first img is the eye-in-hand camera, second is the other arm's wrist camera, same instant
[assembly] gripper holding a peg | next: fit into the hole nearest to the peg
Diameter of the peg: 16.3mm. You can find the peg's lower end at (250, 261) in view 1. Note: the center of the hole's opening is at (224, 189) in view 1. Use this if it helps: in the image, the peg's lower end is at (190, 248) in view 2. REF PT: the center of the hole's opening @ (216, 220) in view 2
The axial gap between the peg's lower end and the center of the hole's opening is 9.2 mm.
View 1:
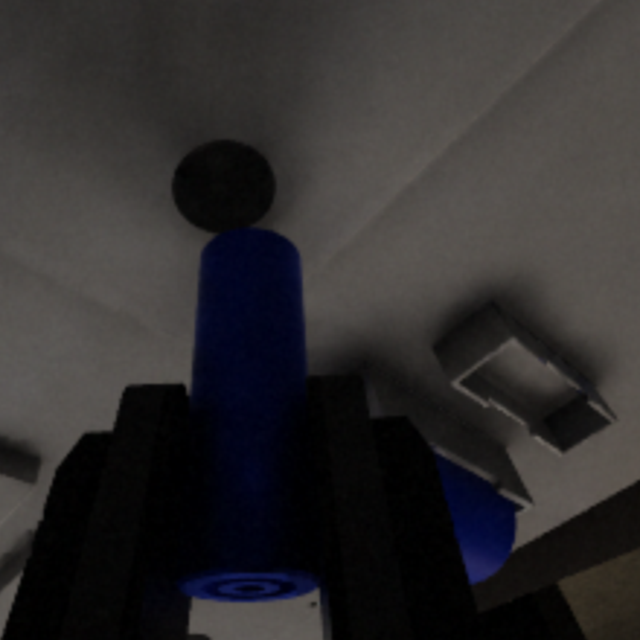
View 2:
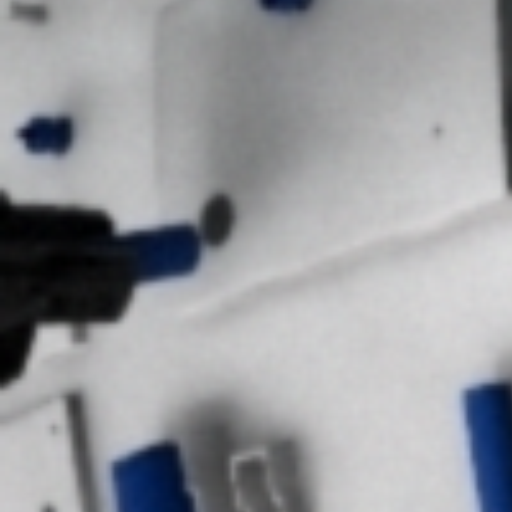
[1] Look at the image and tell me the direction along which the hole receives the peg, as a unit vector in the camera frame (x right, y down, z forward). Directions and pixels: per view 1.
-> [-0.14, -0.63, 0.76]

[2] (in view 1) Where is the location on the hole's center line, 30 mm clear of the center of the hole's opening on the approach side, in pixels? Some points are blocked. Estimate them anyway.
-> (240, 304)

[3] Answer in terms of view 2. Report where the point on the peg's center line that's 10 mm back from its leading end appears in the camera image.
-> (164, 252)

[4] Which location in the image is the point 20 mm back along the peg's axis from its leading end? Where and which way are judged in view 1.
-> (250, 367)

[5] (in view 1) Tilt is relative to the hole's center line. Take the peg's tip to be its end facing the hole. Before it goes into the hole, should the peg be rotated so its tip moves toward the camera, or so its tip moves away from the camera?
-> It should be rotated so its tip moves away from the camera.

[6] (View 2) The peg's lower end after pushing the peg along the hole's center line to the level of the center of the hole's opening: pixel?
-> (210, 248)

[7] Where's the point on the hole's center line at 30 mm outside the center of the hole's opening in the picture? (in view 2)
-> (148, 219)

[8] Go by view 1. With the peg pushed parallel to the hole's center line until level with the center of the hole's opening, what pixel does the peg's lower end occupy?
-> (245, 230)

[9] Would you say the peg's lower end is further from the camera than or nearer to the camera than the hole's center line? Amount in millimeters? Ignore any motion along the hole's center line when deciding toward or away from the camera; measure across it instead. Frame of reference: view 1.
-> 8.5 mm further

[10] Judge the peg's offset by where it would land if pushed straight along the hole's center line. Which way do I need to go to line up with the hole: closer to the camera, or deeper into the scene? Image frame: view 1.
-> Closer to the camera.

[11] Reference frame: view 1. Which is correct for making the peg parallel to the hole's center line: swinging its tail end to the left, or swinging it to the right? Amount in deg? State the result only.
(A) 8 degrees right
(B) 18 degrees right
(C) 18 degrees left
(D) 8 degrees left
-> A

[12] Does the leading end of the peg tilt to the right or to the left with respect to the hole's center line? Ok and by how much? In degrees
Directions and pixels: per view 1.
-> 8 degrees right

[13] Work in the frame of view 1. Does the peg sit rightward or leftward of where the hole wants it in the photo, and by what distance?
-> Rightward, 2.4 mm

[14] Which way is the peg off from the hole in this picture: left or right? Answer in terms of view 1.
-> right

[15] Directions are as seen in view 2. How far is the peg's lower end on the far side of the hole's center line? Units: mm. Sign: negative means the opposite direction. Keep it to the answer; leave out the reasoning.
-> 1.7

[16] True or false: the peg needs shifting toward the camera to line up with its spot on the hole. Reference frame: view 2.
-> True
